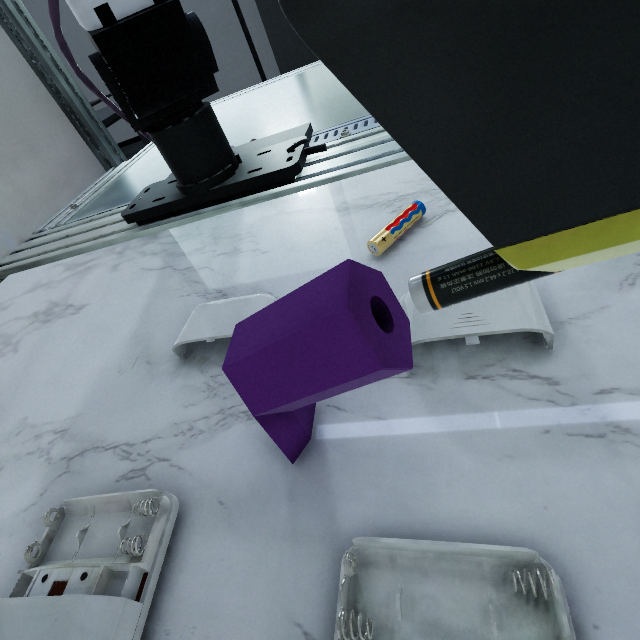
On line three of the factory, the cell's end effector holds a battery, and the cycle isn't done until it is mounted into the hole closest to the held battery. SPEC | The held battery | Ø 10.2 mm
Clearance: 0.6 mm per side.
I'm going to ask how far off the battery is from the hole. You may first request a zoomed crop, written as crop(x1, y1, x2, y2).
crop(300, 150, 530, 380)
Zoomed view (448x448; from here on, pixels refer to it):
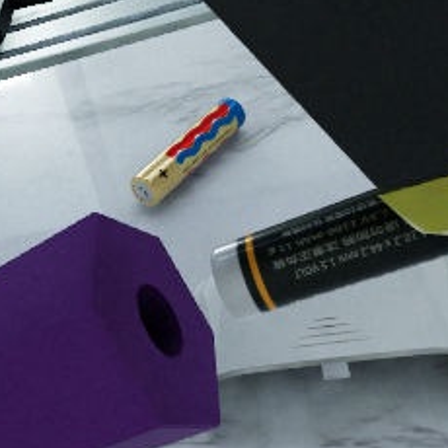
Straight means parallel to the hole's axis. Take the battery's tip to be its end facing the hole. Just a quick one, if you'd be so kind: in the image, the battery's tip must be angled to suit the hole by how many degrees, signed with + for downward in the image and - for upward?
+6.0°
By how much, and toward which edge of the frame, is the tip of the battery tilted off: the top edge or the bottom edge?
6.0° toward the top edge
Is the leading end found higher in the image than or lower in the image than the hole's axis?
Higher
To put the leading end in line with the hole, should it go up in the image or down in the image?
Down
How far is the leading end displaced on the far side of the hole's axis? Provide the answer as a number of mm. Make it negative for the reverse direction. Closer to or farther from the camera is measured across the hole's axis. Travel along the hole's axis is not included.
-2
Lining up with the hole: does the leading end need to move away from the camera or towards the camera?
Away
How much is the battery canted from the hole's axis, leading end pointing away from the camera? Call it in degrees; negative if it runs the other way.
-5.0
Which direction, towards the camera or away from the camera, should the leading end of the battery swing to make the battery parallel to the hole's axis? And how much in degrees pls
Away, 5.0°
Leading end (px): (222, 285)
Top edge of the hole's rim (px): (143, 283)
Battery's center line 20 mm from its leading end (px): (383, 230)
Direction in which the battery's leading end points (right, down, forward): [-0.83, 0.29, 0.47]
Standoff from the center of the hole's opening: 11 mm
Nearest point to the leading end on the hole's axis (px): (229, 289)
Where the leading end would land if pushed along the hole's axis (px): (153, 317)
